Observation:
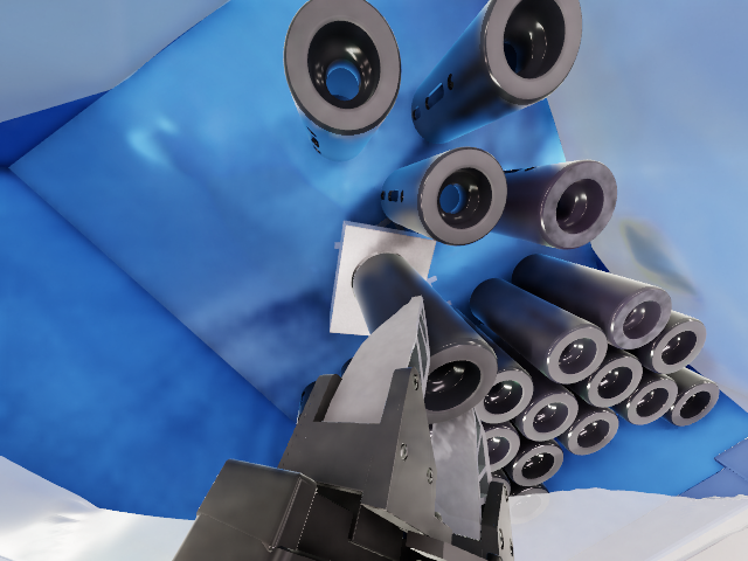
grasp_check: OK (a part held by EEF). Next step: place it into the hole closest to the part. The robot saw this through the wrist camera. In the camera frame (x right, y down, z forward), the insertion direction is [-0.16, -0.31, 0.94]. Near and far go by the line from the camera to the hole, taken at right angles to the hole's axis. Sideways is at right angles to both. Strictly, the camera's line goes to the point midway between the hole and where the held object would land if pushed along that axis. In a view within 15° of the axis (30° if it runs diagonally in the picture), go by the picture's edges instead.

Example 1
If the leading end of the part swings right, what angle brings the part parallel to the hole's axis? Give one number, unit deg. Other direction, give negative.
1
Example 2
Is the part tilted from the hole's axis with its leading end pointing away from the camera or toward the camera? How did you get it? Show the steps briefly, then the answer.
If it were straight, the part would be seen about 22° from end-on
It's seen about 31° from end-on
Its back end leans 31 - 22 = 9° away from the camera, so its leading end points toward the camera
Answer: Toward
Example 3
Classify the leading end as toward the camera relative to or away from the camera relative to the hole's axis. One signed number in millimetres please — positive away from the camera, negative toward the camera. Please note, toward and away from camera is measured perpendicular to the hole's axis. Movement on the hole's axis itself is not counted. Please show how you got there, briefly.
Leading end at (383, 281), hole at (383, 282)
Gap along the axis ≈ 7.6 mm
Pushed straight in, it lands at (381, 279)
Its miss has a component of 3.6 px toward the camera
Scale that way ≈ 1.07 px/mm
Offset = 3.6 / 1.07 = 3.4 mm
Answer: -3.4
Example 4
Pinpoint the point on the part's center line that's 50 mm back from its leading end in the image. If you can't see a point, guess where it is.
(403, 314)
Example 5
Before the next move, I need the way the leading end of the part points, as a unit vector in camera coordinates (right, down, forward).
[-0.24, -0.43, 0.87]
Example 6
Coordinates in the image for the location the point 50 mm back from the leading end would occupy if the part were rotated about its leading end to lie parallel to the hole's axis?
(398, 306)
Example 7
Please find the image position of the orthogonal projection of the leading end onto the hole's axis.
(384, 285)
